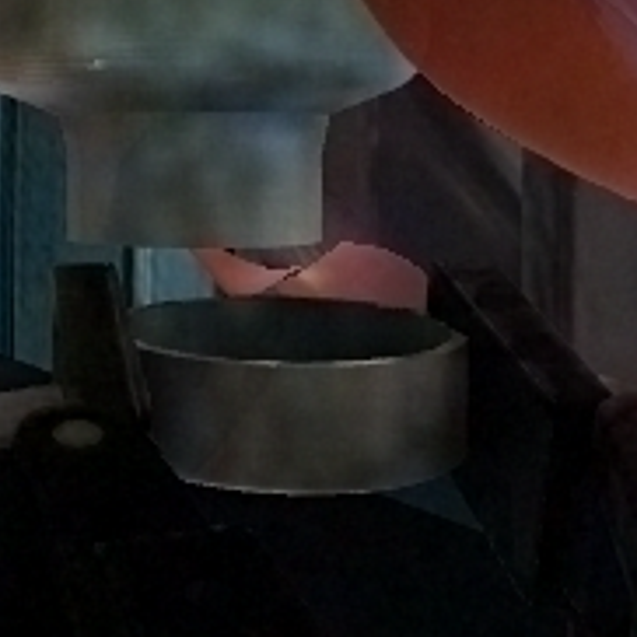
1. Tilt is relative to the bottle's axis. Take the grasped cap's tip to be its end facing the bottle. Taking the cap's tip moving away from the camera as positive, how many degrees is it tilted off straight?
-4.0°
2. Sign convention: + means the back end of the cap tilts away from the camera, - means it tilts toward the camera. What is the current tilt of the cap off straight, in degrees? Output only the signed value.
+4.0
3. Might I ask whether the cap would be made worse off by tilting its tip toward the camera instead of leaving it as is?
Yes
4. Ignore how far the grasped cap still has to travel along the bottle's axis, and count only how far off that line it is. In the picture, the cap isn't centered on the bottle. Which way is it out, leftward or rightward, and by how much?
Rightward, 10.2 mm
